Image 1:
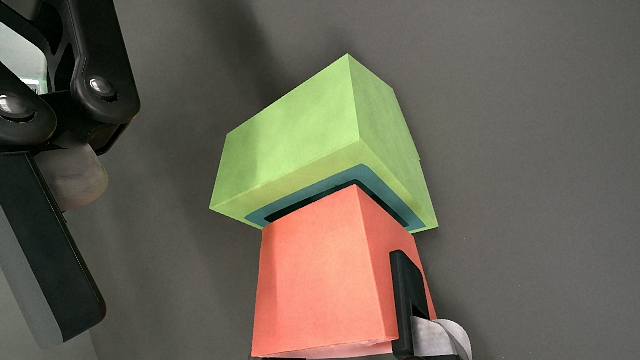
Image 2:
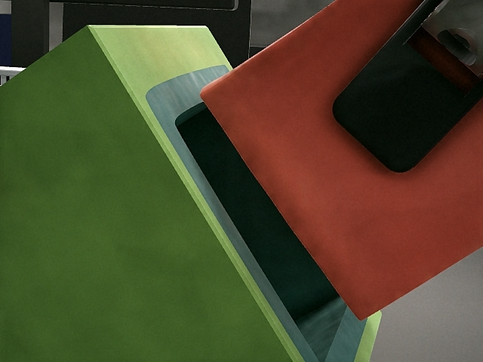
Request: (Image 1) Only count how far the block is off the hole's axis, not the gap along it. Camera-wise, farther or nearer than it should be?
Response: Nearer
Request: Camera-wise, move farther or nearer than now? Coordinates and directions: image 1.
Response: Farther
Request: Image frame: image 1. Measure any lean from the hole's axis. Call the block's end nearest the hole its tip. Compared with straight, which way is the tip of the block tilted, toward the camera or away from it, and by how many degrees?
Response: Away from the camera, 5°
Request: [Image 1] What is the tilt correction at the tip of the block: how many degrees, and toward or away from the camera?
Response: 5° toward the camera
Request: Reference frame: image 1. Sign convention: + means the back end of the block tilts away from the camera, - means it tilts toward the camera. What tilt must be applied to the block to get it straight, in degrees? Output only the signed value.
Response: +5
